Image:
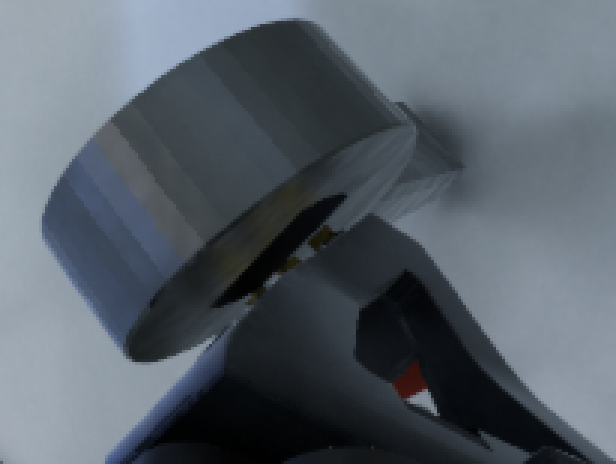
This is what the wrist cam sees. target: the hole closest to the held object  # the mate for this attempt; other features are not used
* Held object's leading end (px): (285, 264)
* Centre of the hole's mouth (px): (279, 252)
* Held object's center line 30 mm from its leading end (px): (410, 388)
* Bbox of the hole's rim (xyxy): [209, 193, 348, 308]
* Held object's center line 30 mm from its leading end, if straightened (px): (402, 395)
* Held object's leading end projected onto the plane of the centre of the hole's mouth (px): (280, 258)
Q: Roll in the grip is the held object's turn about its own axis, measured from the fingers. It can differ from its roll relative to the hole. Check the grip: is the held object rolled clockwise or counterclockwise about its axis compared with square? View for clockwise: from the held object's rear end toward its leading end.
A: Clockwise
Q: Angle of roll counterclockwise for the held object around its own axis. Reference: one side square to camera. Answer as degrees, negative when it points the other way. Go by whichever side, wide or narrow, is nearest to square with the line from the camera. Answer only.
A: 22
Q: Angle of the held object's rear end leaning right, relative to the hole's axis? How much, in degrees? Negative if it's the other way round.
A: 4
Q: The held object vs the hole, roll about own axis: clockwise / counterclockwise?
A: Clockwise
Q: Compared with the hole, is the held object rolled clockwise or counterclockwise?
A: Clockwise
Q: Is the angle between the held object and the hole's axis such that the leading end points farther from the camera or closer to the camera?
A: Closer
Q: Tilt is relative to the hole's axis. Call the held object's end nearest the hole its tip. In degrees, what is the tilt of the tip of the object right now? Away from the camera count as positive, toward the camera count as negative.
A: -5°
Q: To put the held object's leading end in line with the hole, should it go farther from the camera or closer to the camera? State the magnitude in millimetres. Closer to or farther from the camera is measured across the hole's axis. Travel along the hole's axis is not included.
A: Unclear from this view: somewhere between 7.0 mm closer and 3.0 mm farther. I'd look again from closer, or from another side.
